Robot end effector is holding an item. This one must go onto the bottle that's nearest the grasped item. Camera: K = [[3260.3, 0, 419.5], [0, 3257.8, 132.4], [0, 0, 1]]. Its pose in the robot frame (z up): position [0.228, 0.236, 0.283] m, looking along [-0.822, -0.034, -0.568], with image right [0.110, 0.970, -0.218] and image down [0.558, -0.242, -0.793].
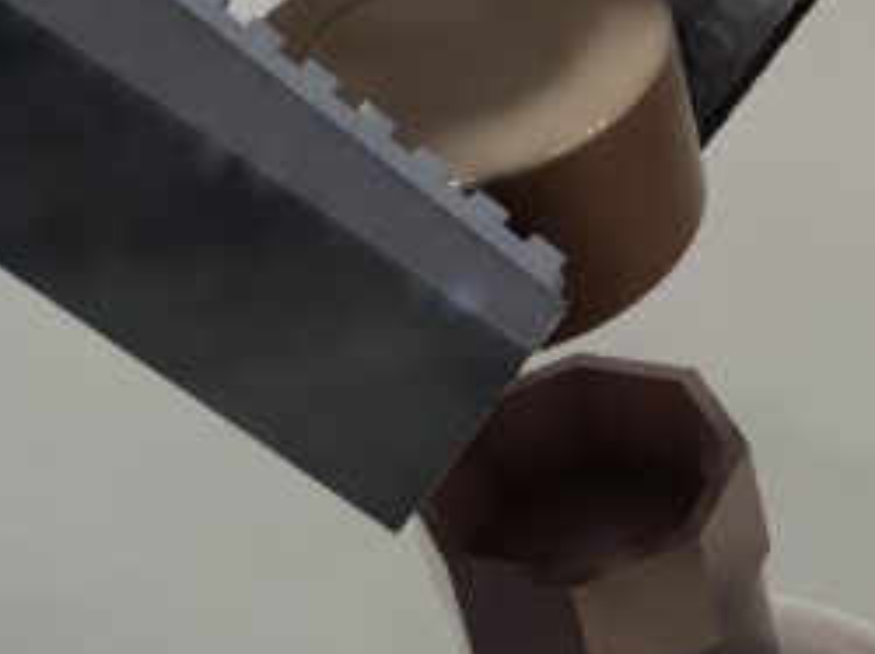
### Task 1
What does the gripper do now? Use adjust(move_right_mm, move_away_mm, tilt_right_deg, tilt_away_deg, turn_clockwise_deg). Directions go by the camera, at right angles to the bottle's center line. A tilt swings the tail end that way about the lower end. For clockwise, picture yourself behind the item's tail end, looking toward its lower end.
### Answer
adjust(1.6, -1.7, 0, -1, 0)
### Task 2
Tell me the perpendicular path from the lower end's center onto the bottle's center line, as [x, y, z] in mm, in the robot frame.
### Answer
[1.7, 1.6, 0.0]
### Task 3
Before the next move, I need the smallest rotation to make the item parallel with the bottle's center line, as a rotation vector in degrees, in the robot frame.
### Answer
[0, 1, 0]
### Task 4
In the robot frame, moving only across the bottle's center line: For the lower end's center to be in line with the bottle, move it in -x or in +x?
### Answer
+x
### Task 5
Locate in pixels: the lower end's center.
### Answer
[487, 228]
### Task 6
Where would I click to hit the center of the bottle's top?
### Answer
[574, 466]
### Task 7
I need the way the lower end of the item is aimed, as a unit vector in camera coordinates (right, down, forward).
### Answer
[0.21, 0.80, 0.56]
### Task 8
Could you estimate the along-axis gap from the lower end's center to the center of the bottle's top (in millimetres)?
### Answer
20.1 mm
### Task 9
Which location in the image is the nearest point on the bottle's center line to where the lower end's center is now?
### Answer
[514, 237]
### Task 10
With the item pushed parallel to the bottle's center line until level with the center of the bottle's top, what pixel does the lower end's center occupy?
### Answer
[547, 455]
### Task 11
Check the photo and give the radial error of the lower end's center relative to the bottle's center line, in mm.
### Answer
2.3 mm
